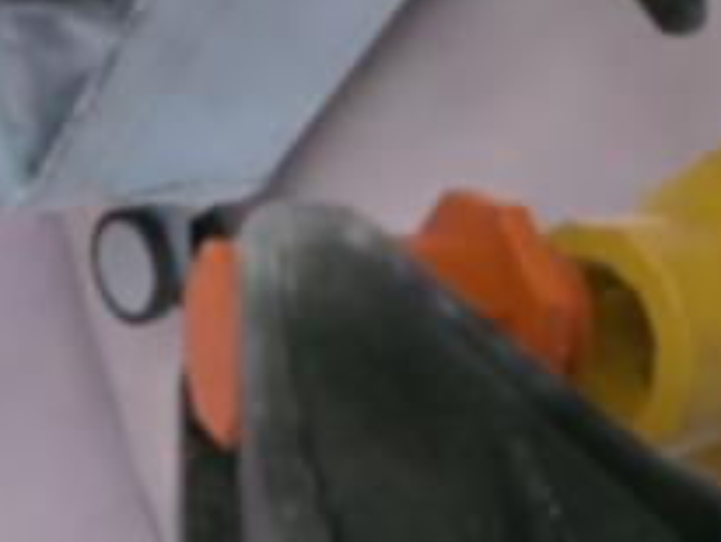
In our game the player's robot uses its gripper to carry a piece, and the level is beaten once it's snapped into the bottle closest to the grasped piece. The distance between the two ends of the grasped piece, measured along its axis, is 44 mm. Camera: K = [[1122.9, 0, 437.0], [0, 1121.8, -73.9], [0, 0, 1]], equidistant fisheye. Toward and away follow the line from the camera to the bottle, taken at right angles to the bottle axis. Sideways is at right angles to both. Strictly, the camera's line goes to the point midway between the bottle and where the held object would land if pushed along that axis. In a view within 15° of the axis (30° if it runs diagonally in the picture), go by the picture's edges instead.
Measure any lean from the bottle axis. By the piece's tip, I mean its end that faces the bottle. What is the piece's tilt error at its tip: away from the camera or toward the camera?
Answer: The tip is off by 14° toward the camera.

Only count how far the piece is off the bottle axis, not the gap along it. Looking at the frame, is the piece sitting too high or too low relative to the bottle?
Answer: Too high
